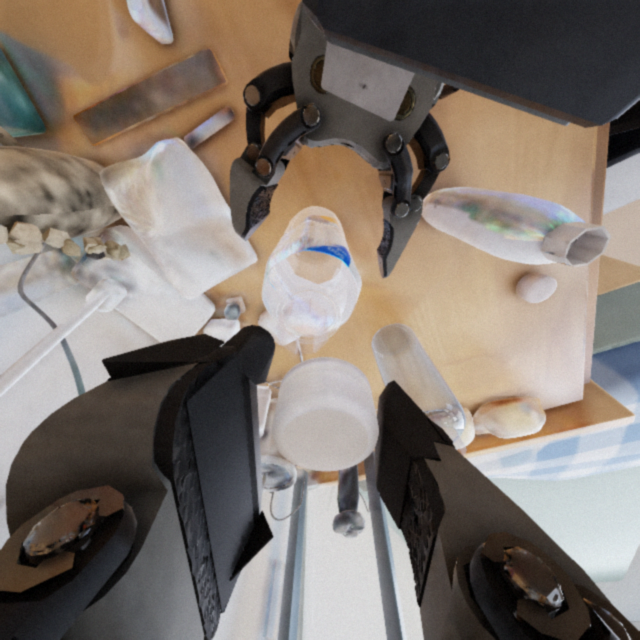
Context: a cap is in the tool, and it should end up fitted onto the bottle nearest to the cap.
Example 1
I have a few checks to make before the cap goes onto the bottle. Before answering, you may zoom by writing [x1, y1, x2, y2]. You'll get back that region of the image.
[230, 250, 440, 460]
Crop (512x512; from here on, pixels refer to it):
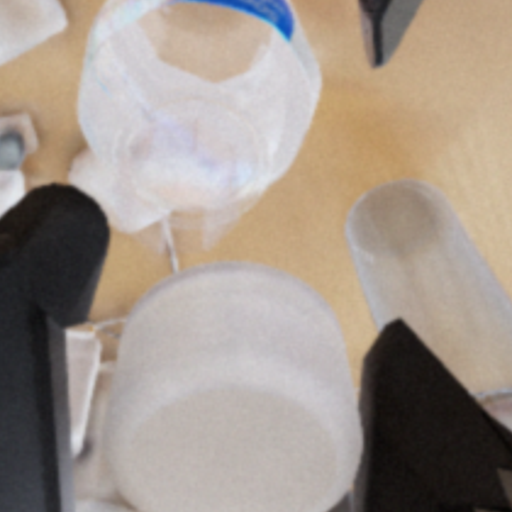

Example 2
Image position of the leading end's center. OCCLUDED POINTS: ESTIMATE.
(231, 350)

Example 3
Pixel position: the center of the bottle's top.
(176, 205)

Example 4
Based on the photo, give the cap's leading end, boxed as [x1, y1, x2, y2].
[121, 258, 343, 428]

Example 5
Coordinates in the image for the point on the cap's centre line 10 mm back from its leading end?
(231, 410)

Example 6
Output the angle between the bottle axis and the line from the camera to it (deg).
35.0

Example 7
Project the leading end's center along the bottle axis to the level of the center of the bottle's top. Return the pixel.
(228, 205)

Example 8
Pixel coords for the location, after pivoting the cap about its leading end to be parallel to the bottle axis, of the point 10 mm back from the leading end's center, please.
(232, 415)

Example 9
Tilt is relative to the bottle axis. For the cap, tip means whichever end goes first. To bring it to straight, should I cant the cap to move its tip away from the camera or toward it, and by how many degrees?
Tip toward the camera, 5.1°

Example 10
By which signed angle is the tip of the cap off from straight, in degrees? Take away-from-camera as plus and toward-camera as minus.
+5.1°

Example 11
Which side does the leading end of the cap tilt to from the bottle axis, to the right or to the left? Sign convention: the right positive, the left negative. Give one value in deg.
1.1

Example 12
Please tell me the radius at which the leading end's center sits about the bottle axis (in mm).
9.7
